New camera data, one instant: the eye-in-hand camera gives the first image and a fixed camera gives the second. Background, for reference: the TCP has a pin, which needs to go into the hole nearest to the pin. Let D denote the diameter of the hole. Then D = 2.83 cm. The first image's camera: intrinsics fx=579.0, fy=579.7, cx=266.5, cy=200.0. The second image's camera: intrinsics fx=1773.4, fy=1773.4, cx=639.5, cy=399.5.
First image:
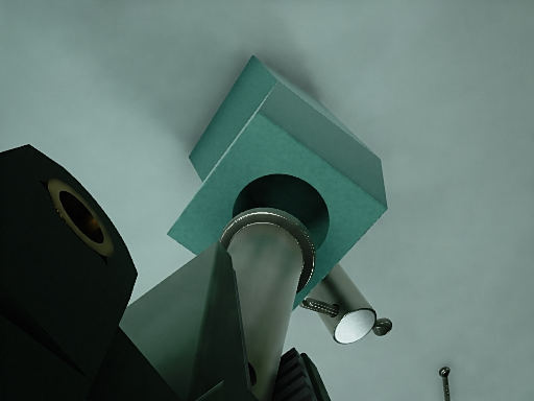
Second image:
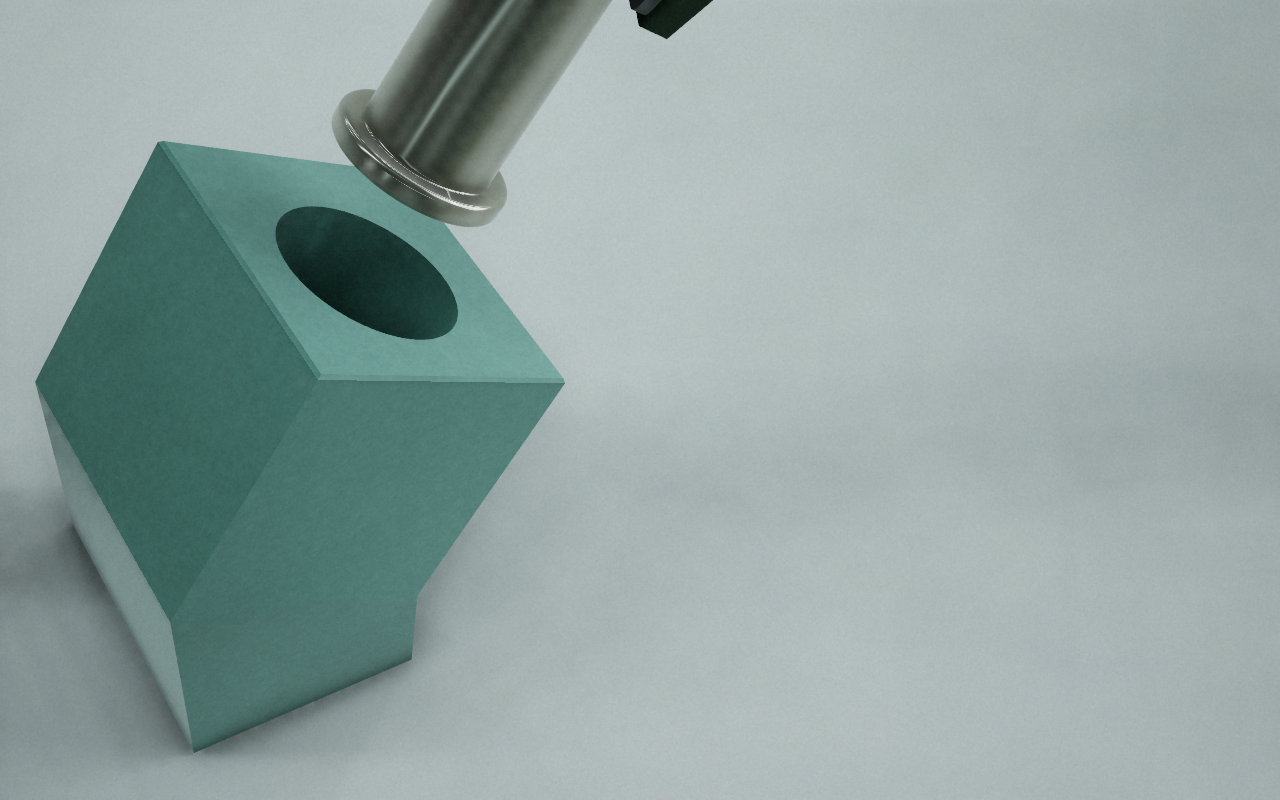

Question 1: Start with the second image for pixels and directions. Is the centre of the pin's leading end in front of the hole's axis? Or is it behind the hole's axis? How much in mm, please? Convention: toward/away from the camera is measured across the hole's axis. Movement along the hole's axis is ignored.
2 mm behind
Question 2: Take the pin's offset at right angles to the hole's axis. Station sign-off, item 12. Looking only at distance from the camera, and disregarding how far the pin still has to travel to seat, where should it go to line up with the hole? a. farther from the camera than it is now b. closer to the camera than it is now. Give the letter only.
b
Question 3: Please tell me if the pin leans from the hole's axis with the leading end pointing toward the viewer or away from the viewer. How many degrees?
1 deg toward
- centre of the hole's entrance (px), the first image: (280, 220)
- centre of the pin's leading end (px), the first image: (267, 252)
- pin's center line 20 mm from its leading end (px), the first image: (253, 289)
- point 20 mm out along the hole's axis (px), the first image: (271, 251)
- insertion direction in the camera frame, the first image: [0.14, -0.37, 0.92]
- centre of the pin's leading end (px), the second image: (414, 167)
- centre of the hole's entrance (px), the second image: (368, 271)
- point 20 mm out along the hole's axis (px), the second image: (436, 159)
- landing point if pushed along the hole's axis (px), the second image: (359, 259)
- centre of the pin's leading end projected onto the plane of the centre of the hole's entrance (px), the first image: (275, 226)
